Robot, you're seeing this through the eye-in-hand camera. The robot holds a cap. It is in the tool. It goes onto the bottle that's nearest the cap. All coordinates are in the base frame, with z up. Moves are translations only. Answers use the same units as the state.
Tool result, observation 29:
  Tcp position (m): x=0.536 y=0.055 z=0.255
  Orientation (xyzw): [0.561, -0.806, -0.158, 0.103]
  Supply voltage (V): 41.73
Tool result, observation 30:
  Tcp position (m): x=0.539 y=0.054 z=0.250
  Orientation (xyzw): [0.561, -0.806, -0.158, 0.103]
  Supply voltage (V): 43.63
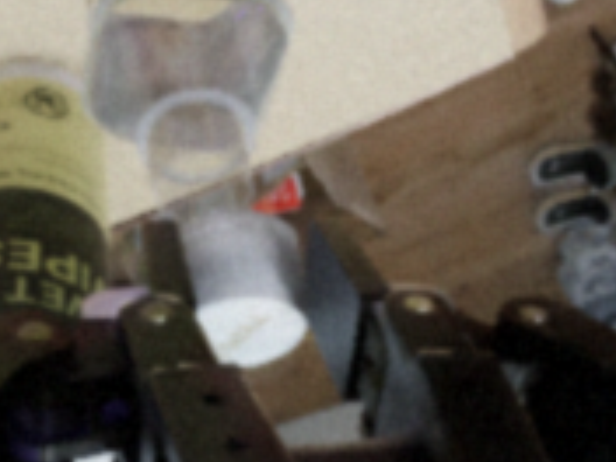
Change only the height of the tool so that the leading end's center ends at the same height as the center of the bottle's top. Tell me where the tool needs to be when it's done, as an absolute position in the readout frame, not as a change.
x=0.539 y=0.054 z=0.224

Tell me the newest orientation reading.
[0.561, -0.806, -0.158, 0.103]

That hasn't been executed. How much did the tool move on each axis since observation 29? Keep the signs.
x=0.003 y=-0.001 z=-0.005
